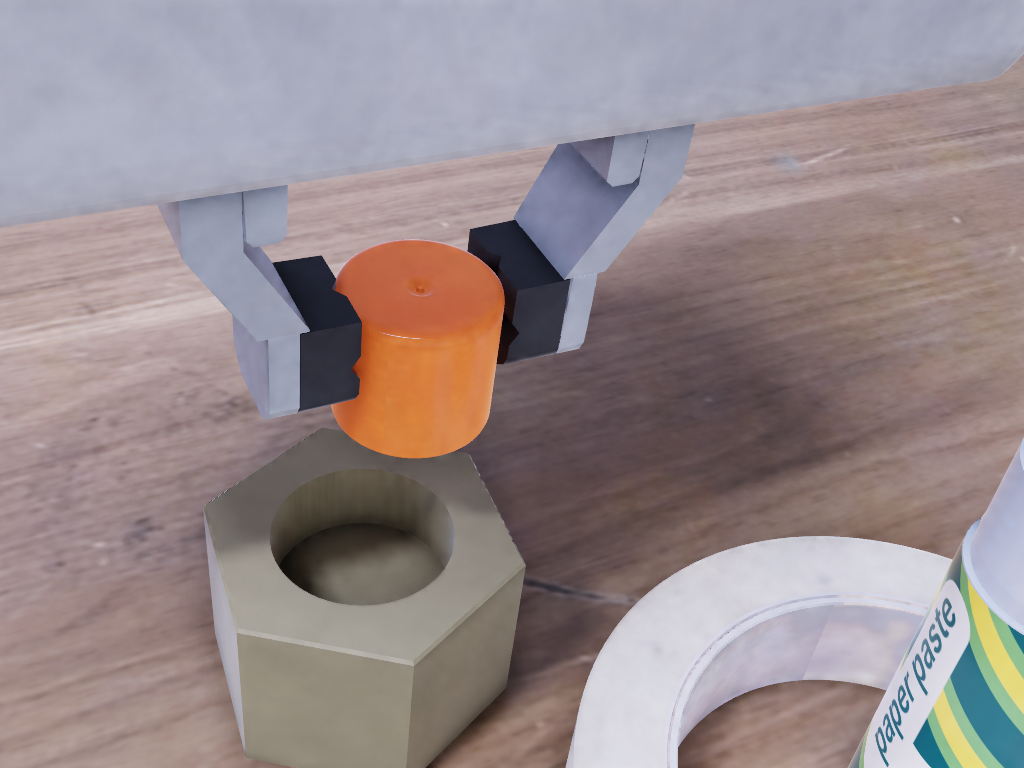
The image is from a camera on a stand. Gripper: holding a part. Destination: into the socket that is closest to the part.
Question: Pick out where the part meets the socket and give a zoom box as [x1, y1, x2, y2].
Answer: [200, 200, 720, 720]
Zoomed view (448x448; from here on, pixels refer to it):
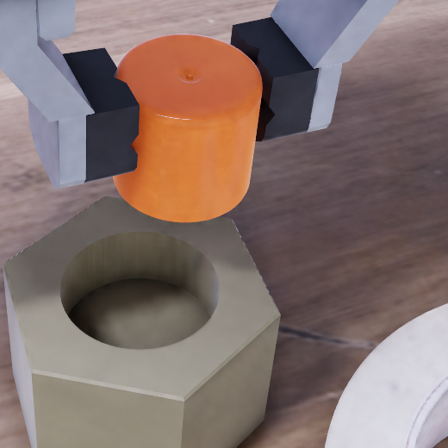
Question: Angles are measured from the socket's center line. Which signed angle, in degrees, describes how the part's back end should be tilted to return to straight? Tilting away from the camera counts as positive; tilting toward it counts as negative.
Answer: +1.8°
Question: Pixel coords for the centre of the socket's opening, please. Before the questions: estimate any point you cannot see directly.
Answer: x=140, y=287
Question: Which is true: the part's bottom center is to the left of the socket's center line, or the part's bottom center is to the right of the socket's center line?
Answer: Right
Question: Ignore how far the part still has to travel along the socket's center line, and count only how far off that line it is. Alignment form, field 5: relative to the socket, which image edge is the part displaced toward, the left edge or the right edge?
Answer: Right edge
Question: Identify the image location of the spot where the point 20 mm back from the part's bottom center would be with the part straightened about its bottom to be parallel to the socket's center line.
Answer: x=186, y=90
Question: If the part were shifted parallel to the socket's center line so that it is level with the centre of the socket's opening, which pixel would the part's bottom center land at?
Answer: x=176, y=264
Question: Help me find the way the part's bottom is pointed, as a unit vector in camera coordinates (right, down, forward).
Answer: [-0.12, 0.74, 0.66]
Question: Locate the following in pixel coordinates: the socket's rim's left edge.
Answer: x=60, y=284
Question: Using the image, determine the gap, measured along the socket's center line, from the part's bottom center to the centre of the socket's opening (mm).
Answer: 25.4 mm
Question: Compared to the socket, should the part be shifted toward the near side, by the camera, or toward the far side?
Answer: Toward the near side, 6.6 mm.
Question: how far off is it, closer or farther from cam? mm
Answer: farther, 6.6 mm
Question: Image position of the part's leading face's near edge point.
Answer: x=180, y=222
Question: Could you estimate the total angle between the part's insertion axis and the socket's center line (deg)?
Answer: 2.0 degrees
